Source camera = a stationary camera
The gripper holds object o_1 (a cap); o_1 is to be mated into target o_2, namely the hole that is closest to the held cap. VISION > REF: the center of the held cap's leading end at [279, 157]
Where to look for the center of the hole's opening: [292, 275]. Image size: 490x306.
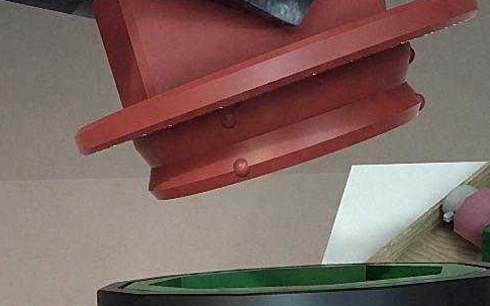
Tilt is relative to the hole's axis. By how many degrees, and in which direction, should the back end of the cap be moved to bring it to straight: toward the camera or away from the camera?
9.6°, away from the camera
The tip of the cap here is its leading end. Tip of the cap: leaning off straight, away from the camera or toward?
Away
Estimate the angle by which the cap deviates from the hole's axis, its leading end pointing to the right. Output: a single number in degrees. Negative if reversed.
12.8
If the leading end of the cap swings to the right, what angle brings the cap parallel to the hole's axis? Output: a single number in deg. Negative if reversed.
-12.8
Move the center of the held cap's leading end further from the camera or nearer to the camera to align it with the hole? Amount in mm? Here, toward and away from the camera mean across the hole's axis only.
Can't tell exactly from this view: somewhere between 2.0 mm nearer and 9.0 mm further. I'd look again from closer, or from another side.
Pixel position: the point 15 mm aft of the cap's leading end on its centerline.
[253, 60]
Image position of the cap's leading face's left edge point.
[151, 199]
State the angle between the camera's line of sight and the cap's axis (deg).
85.5
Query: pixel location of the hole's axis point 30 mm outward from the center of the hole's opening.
[287, 79]
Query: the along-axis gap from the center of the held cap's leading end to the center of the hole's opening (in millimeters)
18.3
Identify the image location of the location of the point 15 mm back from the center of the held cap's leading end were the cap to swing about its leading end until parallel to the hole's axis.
[276, 56]
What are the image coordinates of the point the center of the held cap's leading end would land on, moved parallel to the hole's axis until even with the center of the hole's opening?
[282, 276]
